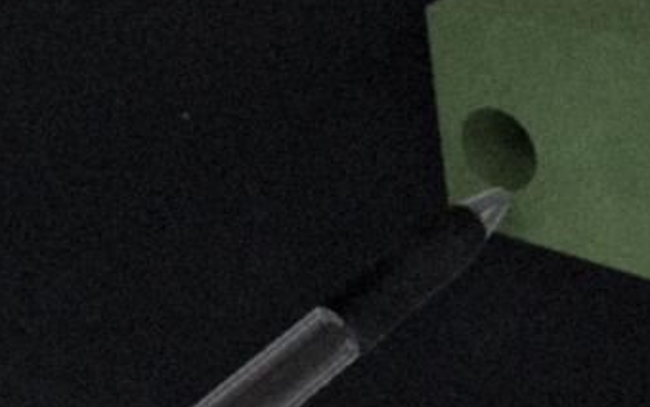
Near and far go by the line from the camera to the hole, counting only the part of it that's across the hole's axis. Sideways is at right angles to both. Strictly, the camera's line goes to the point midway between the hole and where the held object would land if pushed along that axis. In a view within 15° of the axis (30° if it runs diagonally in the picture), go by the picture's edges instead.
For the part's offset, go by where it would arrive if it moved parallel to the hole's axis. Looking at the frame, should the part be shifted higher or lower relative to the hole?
Higher

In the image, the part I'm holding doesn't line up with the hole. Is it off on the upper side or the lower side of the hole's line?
lower

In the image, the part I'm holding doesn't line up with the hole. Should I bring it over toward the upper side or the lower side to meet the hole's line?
upper

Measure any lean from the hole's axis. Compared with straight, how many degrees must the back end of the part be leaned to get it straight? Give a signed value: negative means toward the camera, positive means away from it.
-8.8°

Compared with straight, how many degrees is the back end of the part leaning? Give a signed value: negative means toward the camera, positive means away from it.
+8.8°

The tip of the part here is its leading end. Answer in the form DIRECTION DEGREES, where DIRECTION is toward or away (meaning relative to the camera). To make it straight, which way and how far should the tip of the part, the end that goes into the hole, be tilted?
away 8.8
